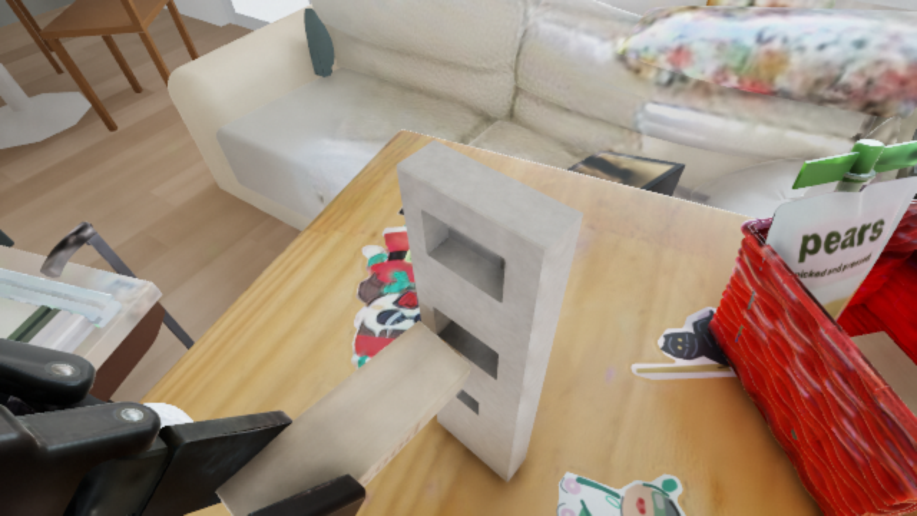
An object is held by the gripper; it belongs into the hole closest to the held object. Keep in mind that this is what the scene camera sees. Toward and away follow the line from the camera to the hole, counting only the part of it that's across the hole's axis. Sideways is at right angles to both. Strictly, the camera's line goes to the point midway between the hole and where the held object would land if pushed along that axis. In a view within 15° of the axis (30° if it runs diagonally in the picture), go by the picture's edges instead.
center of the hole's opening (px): (464, 343)
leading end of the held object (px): (441, 353)
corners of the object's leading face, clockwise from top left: (419, 319), (472, 366), (463, 386), (413, 341)
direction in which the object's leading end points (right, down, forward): [0.64, -0.47, 0.61]
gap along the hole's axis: 8.4 mm
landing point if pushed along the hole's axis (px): (457, 337)

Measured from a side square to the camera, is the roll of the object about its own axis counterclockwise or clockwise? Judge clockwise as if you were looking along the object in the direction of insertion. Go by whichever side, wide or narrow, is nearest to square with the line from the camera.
counterclockwise

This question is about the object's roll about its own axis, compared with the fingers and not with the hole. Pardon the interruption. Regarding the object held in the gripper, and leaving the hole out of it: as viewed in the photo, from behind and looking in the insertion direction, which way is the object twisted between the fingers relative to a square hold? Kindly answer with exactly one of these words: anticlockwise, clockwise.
clockwise

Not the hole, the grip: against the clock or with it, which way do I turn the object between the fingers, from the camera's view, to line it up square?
against

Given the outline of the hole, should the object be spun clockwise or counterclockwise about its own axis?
counterclockwise

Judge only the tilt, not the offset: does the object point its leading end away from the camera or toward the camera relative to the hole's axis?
away

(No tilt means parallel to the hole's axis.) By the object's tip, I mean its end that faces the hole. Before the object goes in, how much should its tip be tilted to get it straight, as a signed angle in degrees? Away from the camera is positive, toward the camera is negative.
-9°
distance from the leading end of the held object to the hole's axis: 3.7 mm
